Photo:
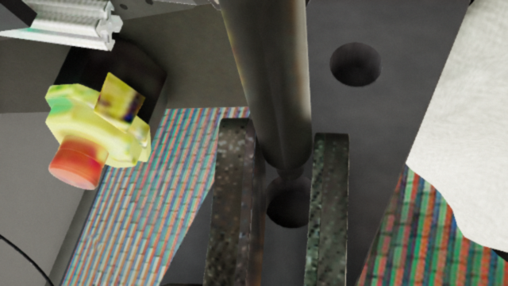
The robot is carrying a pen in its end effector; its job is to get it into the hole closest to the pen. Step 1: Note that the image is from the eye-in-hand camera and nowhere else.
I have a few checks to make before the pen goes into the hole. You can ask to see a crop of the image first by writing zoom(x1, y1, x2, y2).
zoom(160, 36, 410, 286)
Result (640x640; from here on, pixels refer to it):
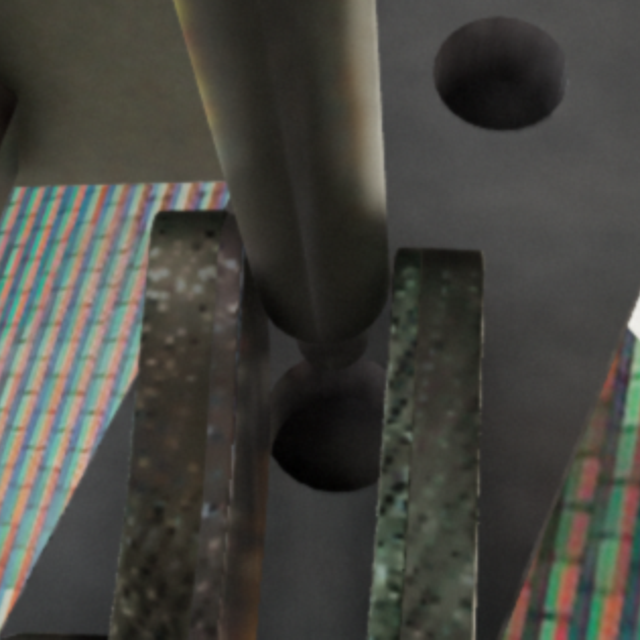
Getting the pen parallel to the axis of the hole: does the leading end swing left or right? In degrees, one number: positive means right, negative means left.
-2
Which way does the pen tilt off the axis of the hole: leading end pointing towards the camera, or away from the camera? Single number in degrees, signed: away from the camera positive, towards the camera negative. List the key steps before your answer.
If it were straight, the pen would be seen about 22° from end-on
It's seen about 19° from end-on
Its rear end leans 22 - 19 = 3° towards the camera, so its leading end points away from the camera
Answer: 3
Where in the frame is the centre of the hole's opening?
(337, 421)
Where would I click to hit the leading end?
(332, 336)
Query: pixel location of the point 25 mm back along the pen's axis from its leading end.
(312, 217)
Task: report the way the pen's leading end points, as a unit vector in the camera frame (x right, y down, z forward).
[0.11, 0.36, 0.93]
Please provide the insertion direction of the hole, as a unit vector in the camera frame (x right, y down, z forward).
[0.07, 0.42, 0.91]
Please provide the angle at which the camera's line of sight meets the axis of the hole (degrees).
19
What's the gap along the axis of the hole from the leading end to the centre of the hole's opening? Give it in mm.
22.3 mm
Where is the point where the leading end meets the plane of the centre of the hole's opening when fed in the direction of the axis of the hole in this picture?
(336, 422)
